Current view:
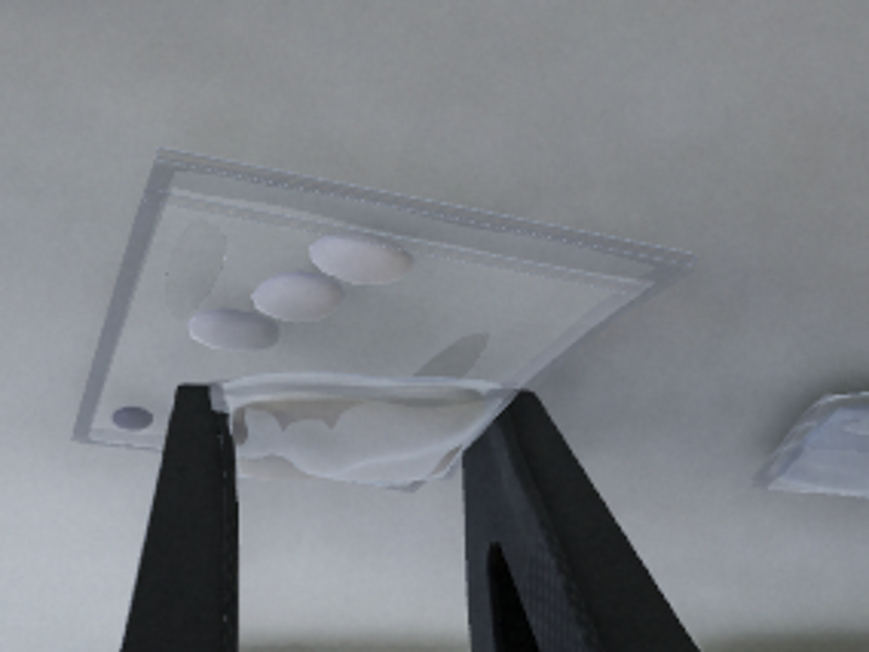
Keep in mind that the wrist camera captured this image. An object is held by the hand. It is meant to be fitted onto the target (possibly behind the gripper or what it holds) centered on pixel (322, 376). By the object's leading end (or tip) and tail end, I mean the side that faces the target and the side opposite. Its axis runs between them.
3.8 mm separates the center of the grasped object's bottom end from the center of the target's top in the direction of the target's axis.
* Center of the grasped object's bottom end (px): (349,410)
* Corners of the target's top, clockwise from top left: (152,165), (702,270), (420,499), (72,446)
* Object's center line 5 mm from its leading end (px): (350,456)
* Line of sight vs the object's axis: 76.6°
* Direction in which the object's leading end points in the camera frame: [0.00, -0.93, 0.36]
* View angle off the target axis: 67.7°
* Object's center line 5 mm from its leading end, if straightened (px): (347,455)
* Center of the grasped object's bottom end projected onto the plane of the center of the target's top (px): (351,377)
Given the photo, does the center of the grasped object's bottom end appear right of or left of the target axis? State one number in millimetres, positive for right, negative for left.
3
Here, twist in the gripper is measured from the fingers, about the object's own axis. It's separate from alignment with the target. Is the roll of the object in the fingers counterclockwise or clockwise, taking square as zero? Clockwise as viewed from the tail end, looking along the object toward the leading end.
Counterclockwise
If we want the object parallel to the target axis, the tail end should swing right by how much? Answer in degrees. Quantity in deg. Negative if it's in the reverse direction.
-4.5
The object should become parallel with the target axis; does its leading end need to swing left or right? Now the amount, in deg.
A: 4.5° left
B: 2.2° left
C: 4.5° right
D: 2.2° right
C
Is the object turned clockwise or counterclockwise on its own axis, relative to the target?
Counterclockwise
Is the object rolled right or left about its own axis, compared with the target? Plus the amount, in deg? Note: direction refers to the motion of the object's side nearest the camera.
12.4° left
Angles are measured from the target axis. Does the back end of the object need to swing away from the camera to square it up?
No
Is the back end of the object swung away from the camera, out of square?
Yes
